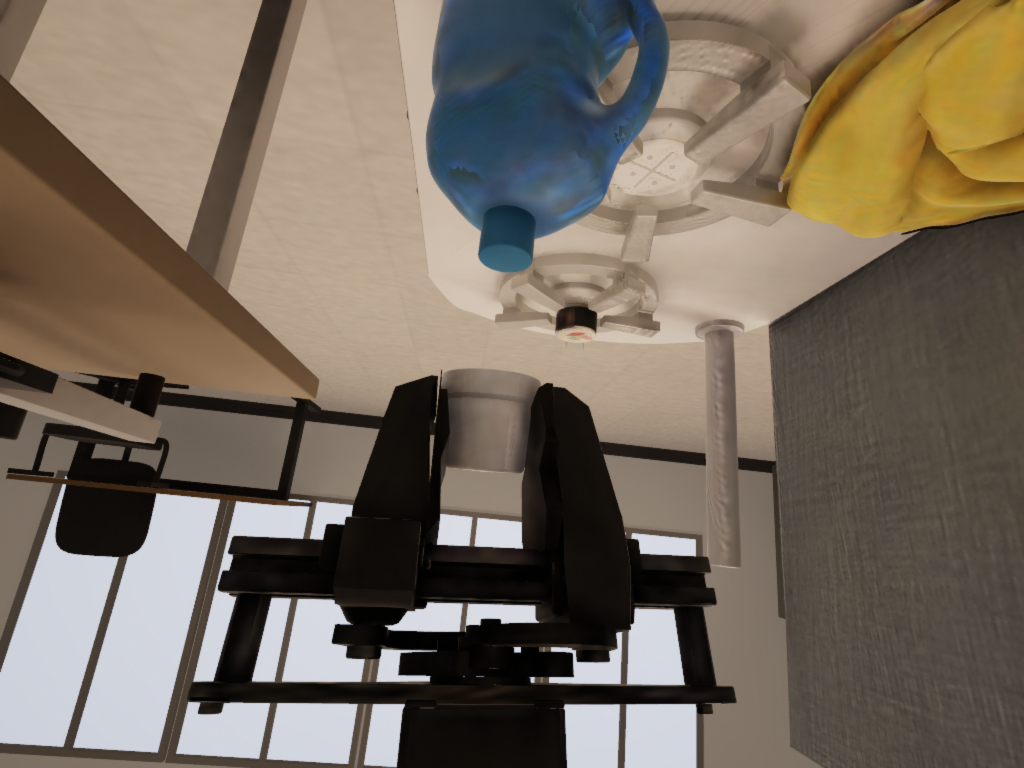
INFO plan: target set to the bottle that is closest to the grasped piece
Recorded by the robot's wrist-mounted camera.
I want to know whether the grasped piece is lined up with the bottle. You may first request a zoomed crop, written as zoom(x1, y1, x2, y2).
zoom(370, 150, 700, 480)
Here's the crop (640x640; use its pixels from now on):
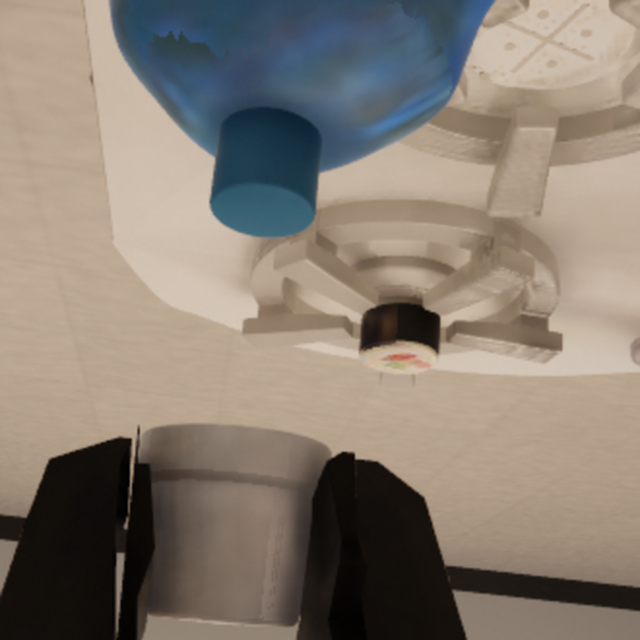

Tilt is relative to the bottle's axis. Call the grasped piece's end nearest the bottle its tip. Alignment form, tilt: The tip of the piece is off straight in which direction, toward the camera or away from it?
The tip is off straight by 5° toward the camera.

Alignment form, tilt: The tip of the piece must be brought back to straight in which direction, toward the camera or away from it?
The tip must be brought back 5° away from the camera.

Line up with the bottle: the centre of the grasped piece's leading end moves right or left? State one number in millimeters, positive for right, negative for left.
-0.1

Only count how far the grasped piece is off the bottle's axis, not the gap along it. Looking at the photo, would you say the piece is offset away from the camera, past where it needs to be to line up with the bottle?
No

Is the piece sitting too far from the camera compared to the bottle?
No

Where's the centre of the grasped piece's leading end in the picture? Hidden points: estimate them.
(236, 443)

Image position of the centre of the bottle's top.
(262, 213)

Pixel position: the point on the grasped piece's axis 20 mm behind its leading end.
(223, 593)

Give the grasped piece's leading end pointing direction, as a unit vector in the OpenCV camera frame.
[0.08, -0.98, 0.18]

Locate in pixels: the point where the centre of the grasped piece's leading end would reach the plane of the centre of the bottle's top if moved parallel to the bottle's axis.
(263, 206)
